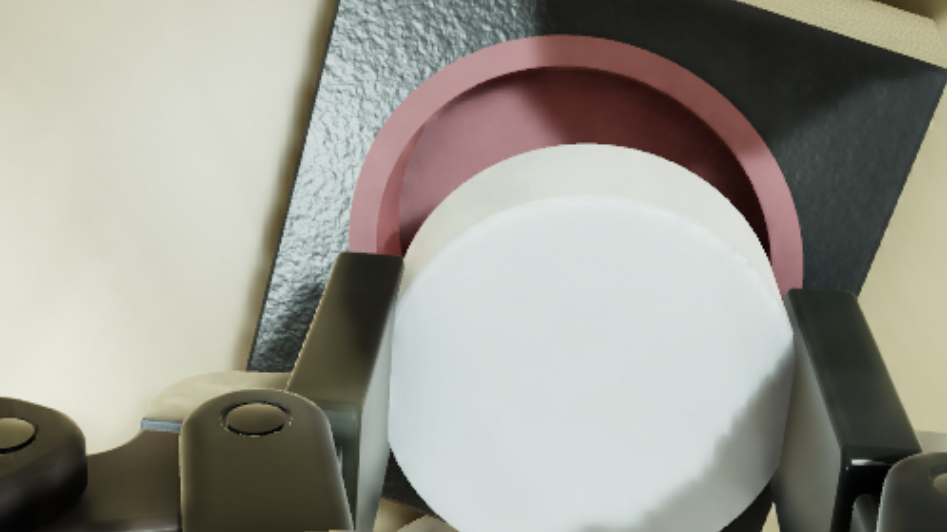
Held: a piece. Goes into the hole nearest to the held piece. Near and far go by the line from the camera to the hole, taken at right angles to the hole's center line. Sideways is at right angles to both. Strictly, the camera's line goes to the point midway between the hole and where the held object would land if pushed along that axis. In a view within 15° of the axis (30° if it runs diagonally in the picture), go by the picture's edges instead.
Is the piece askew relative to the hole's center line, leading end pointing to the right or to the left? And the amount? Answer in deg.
left, 11 degrees

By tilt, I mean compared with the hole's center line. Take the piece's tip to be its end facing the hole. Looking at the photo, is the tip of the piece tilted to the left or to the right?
To the left.

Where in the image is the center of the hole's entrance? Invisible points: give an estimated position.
[567, 262]

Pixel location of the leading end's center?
[584, 326]

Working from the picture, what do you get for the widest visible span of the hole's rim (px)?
401 px

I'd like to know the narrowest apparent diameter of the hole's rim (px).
369 px

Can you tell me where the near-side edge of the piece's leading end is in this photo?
[663, 157]

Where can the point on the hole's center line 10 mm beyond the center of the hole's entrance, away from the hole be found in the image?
[553, 290]

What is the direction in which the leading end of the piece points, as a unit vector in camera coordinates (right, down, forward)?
[0.05, -0.35, 0.94]

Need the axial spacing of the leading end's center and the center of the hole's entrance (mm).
15.9 mm

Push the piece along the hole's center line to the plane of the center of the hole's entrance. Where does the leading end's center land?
[604, 278]

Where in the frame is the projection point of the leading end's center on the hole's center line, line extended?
[543, 308]

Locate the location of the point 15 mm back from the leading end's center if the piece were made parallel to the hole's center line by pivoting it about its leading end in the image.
[560, 379]

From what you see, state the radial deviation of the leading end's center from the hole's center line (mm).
5.0 mm
